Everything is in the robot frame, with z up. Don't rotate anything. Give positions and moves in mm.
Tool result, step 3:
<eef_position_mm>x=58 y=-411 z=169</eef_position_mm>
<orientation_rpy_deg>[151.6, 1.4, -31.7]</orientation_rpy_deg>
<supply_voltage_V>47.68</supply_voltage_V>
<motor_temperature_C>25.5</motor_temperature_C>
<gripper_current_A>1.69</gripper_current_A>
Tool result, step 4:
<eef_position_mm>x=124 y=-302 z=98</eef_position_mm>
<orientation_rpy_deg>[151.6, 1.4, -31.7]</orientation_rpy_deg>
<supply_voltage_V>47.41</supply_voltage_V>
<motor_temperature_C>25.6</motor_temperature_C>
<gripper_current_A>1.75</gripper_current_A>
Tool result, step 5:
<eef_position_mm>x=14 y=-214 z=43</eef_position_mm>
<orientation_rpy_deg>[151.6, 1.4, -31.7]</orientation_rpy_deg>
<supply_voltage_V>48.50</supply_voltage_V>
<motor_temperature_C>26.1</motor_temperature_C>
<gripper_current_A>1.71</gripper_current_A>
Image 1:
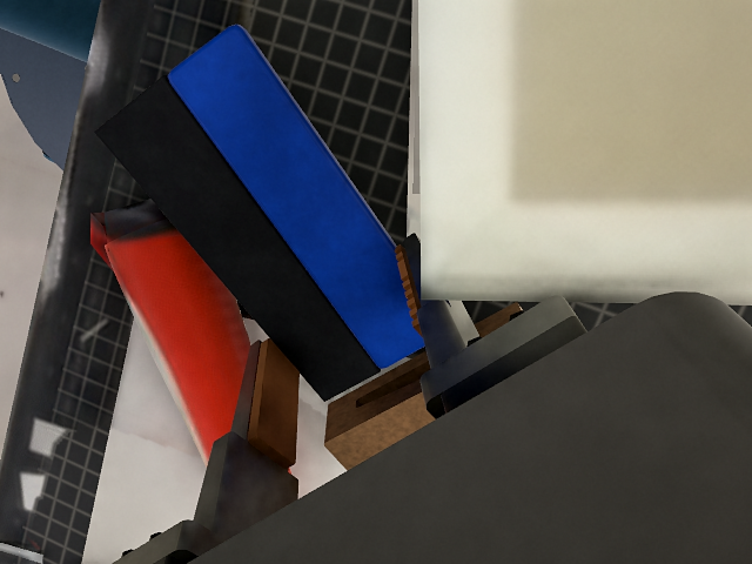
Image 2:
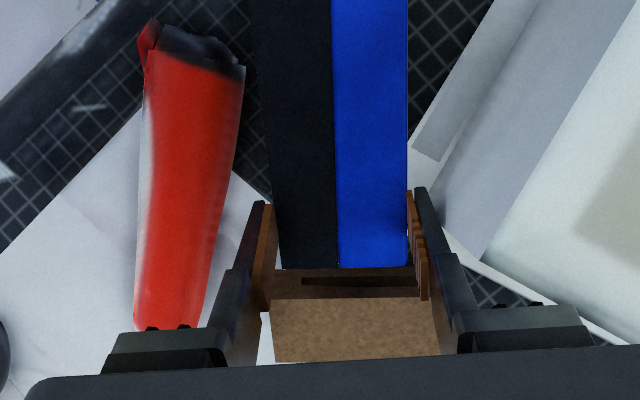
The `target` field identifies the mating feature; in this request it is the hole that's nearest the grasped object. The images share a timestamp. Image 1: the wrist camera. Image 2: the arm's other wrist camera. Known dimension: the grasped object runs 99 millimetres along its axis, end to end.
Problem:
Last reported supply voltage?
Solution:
48.50 V
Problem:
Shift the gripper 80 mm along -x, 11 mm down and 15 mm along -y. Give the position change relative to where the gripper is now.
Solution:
x=-80 y=-15 z=-11
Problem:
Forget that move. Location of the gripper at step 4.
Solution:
x=124 y=-302 z=98
